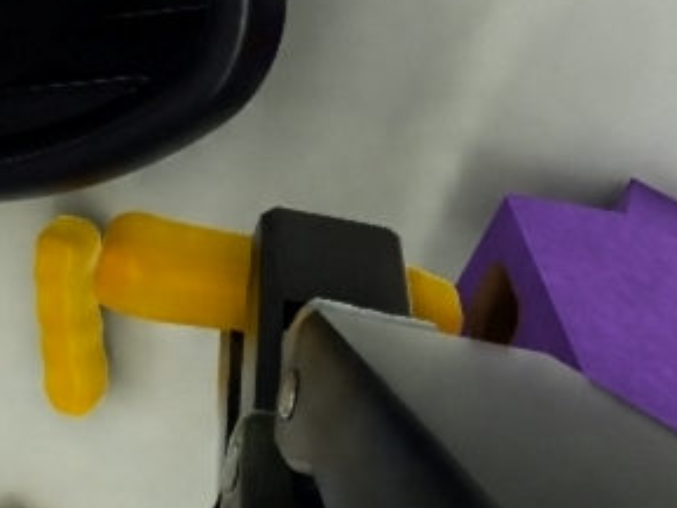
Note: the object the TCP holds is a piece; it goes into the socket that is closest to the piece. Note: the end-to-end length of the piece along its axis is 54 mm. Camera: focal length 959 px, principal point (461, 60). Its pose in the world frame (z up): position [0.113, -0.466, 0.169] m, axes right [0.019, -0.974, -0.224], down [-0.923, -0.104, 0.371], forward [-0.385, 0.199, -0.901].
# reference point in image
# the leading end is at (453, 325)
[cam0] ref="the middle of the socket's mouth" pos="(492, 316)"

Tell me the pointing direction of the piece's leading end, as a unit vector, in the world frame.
[-0.36, -0.84, -0.40]
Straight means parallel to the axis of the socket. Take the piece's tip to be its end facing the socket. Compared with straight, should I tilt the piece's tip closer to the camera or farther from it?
Farther from the camera.
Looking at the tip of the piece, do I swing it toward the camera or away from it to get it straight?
Away
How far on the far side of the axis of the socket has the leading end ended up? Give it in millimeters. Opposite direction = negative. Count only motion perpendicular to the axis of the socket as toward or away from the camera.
-6.1
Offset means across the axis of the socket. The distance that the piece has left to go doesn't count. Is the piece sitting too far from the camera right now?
No
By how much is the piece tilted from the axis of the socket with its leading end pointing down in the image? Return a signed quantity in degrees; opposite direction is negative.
5
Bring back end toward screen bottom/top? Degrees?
Toward screen bottom, 5°
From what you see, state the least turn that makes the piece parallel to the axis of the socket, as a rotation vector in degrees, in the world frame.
[6, -2, 0]
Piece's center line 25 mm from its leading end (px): (299, 295)
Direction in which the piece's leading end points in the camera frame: [0.91, 0.27, 0.33]
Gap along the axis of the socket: 10.3 mm
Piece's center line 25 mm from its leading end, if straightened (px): (301, 309)
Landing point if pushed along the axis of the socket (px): (509, 331)
